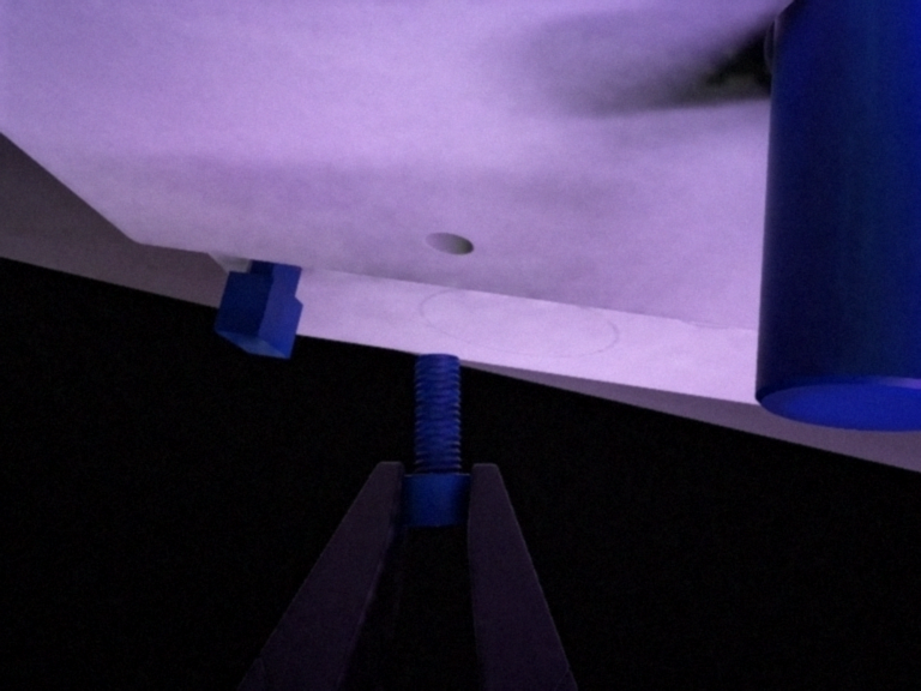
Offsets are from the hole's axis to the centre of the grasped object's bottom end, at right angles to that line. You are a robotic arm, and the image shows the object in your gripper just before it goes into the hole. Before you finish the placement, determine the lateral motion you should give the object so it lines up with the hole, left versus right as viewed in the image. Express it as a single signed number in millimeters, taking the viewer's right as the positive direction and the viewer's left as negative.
-2 mm
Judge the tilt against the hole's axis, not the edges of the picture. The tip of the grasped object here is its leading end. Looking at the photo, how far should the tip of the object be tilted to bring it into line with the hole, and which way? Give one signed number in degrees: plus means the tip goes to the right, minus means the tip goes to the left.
11.1°
